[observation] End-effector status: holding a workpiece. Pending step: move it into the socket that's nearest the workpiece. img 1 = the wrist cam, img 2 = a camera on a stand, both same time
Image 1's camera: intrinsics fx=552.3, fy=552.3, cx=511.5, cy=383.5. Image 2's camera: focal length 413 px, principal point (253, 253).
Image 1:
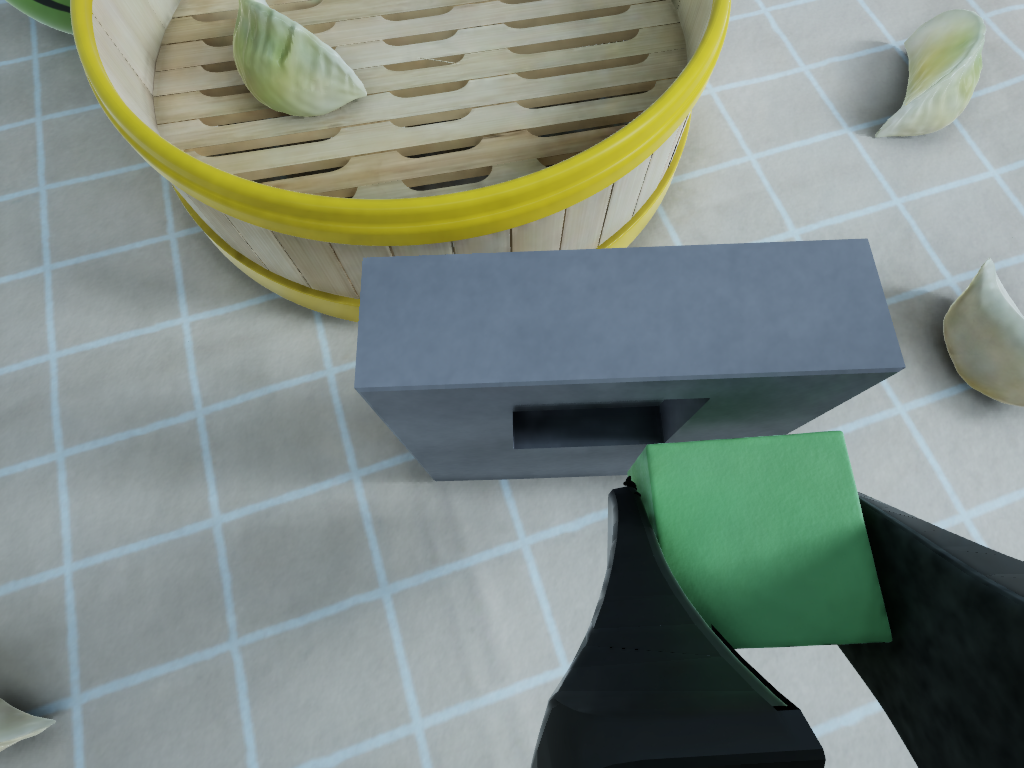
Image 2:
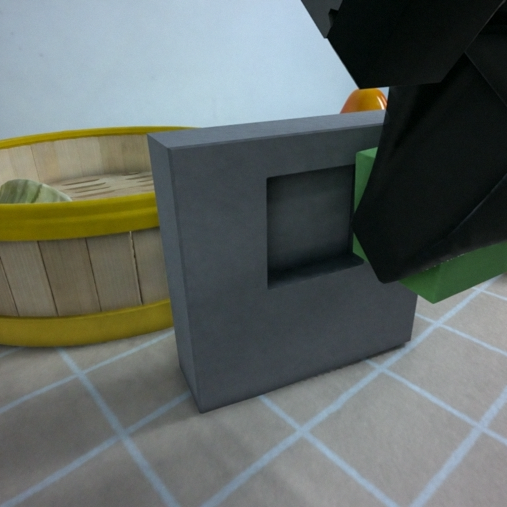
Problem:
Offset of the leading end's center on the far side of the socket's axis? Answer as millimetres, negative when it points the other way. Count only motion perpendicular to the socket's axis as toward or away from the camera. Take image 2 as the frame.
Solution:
14.6
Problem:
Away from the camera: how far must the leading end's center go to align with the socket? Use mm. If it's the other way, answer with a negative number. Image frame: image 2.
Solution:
-14.6
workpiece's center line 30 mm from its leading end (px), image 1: (745, 609)
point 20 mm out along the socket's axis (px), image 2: (357, 248)
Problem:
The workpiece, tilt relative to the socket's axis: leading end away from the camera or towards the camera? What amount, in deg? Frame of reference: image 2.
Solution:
towards, 2 degrees
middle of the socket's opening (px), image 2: (319, 226)
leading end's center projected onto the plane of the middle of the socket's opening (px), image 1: (711, 410)
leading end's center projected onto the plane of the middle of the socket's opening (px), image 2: (377, 185)
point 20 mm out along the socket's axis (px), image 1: (606, 515)
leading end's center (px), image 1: (718, 453)
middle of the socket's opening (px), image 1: (598, 427)
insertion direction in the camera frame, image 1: [-0.03, -0.94, 0.34]
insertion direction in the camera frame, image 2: [-0.41, -0.38, 0.83]
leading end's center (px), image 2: (396, 191)
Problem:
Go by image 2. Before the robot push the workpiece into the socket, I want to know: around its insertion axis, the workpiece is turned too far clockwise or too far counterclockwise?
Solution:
Too far counterclockwise
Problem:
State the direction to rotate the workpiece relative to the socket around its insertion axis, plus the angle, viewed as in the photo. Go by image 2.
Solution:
clockwise, 5°
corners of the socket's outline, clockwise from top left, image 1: (510, 405), (711, 397), (664, 443), (513, 449)
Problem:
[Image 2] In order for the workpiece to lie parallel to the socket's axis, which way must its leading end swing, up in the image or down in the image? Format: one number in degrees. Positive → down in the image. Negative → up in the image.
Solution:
1
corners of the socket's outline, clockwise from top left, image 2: (265, 177), (373, 160), (363, 264), (267, 290)
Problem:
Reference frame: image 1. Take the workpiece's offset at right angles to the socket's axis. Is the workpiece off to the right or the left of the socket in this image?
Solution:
The right
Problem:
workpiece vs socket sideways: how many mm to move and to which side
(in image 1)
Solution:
24.7 mm, left
